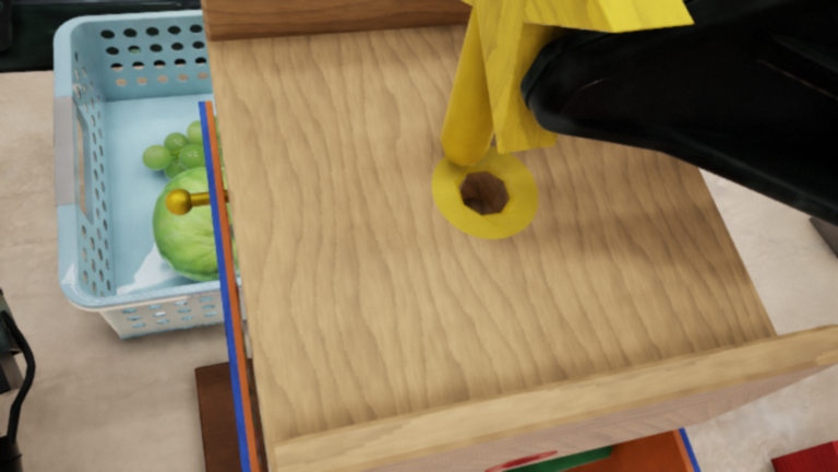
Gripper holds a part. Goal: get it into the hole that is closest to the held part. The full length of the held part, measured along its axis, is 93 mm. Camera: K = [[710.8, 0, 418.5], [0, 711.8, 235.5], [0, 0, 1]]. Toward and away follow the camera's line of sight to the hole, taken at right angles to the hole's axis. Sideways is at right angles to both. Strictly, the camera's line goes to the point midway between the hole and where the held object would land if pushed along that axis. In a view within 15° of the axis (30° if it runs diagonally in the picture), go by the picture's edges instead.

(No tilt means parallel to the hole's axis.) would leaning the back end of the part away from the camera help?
no
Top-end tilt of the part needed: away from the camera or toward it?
The top end needs tilting 2.3° toward the camera.
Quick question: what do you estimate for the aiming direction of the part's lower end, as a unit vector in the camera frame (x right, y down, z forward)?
[-0.13, 0.51, 0.85]
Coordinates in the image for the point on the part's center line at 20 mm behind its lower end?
[480, 89]
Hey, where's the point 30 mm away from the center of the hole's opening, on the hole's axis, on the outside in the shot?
[526, 106]
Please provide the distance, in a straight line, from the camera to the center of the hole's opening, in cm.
15.7 cm
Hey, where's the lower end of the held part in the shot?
[461, 151]
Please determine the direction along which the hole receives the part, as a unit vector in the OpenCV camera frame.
[-0.17, 0.45, 0.88]
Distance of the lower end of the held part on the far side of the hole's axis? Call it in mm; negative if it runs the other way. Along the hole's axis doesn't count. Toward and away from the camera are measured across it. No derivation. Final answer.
4.8
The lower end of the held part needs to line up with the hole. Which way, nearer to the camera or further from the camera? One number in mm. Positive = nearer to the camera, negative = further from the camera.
4.8
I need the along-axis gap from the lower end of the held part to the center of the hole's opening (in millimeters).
2.9
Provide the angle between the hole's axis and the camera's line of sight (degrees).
34.3
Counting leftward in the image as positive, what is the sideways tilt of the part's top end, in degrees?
3.2°
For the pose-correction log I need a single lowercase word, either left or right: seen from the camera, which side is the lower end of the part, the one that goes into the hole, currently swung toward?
right
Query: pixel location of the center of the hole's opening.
[485, 190]
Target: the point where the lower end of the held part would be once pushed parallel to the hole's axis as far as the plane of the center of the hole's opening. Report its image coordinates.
[459, 158]
